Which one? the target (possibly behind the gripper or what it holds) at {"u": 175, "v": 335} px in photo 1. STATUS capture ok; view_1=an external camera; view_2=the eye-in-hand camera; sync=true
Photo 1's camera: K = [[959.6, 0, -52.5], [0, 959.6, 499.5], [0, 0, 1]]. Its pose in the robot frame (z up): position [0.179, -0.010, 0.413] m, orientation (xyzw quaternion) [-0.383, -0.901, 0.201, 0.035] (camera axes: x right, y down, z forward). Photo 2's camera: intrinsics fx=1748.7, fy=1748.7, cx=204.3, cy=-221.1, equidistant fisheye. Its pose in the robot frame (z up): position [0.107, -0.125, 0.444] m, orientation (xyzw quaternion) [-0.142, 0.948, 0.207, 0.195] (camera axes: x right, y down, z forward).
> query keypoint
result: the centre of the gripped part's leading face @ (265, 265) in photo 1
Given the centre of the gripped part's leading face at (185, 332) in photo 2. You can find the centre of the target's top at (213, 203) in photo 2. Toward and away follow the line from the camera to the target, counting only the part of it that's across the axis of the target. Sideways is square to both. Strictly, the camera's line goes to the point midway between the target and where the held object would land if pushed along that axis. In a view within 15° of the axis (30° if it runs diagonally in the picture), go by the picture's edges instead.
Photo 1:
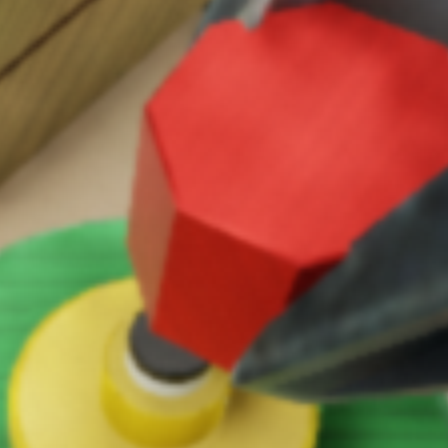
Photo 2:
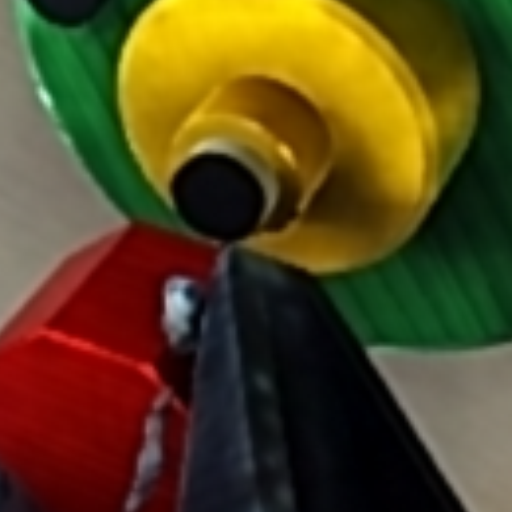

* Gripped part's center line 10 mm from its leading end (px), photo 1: (298, 174)
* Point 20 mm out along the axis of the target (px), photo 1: (212, 175)
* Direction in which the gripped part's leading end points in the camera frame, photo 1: [0.09, 0.38, 0.92]
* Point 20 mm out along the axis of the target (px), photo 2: (94, 348)
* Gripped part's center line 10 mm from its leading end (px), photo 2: (124, 411)
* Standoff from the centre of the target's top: 10.3 mm
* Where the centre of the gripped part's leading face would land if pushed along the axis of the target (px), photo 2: (240, 260)
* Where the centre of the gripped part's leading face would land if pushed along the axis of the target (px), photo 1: (240, 338)
